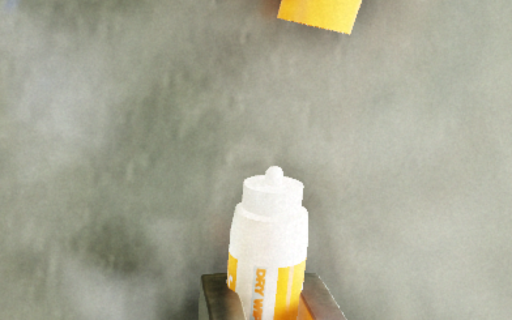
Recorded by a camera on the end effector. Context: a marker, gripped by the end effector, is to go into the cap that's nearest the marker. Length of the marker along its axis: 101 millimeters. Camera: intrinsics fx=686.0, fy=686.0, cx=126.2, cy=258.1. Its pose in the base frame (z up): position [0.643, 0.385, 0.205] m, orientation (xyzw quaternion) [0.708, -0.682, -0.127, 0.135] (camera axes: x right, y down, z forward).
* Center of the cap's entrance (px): (313, 25)
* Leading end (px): (275, 166)
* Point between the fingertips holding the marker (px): (254, 308)
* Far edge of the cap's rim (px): (313, 26)
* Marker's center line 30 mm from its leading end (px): (263, 291)
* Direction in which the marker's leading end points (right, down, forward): [0.00, -0.91, -0.41]
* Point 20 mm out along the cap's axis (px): (285, 119)
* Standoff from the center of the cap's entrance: 29.1 mm
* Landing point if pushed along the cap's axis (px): (316, 26)
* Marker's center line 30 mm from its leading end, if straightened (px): (237, 291)
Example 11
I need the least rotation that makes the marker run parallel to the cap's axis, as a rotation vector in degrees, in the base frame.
[1, 3, -12]
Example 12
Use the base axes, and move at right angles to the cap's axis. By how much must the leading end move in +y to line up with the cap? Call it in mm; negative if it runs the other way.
-1.3
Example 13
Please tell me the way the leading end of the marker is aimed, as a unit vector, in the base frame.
[1.00, 0.04, 0.05]
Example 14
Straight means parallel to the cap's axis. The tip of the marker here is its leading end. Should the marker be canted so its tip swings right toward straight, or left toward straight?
Right
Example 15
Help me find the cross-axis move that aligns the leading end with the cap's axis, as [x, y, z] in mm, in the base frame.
[-0.2, -1.3, -7.3]
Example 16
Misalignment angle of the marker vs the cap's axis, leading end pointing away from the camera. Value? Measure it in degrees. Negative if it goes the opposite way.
-6.0
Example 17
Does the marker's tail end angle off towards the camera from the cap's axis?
No
